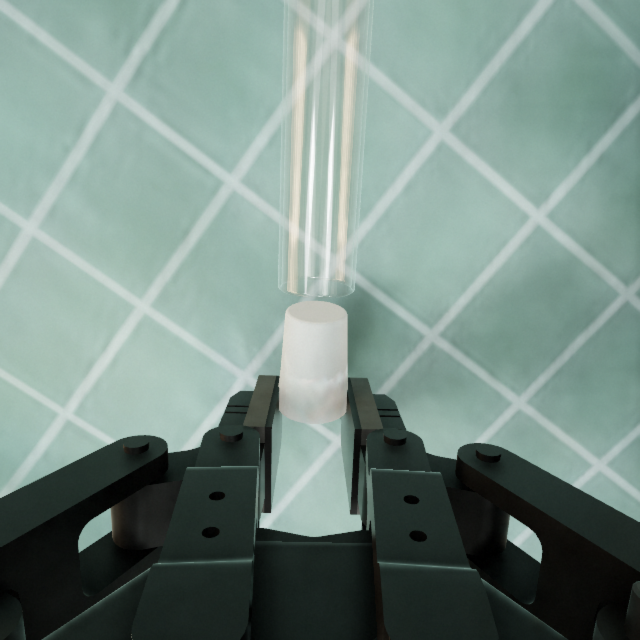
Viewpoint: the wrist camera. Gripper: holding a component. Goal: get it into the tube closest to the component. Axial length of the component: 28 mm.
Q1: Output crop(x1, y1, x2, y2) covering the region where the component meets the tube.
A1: crop(210, 250, 420, 460)
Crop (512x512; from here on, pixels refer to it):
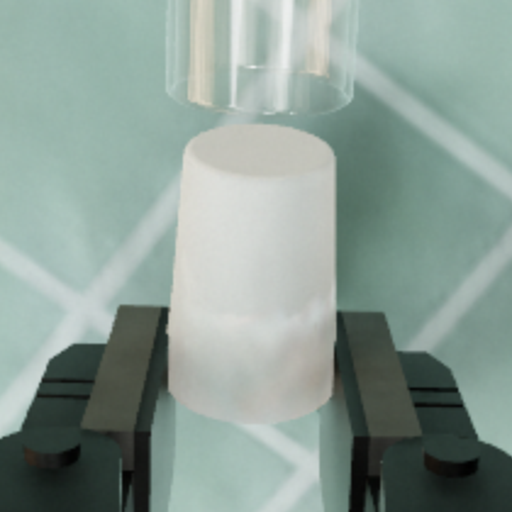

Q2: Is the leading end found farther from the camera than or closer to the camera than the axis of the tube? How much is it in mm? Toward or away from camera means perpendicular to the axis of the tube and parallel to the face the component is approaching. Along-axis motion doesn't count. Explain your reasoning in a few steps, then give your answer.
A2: Leading end at (260, 148), tube at (259, 92)
Gap along the axis ≈ 5.2 mm
Pushed straight in, it lands at (262, 100)
Its miss has a component of 7.6 px closer to the camera
Scale that way ≈ 2.45 px/mm
Offset = 7.6 / 2.45 = 3.1 mm
=> 3.1 mm closer

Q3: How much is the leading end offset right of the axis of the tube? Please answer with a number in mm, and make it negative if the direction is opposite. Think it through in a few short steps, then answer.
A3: Leading end at (260, 148), tube at (259, 92)
Gap along the axis ≈ 5.2 mm
Pushed straight in, it lands at (262, 100)
Its miss has a component of 3.3 px right
Scale that way ≈ 9.54 px/mm
Offset = 3.3 / 9.54 = 0.3 mm
=> +0.3

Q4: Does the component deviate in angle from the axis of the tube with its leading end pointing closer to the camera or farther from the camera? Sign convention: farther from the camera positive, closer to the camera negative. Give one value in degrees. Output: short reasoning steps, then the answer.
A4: Leading end at (260, 148)
20 mm back along its center line: (252, 315)
If it were straight, that would be at (252, 322)
The difference has a component of 6.7 px farther from the camera
At about 3.79 px/mm, that's 6.7 / 3.79 = 1.8 mm
Its tail end leans asin(1.8 / 20) = 5° that way, so its leading end points closer to the camera
=> -5

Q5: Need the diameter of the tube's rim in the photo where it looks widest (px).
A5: 171

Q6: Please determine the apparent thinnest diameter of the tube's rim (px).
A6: 43
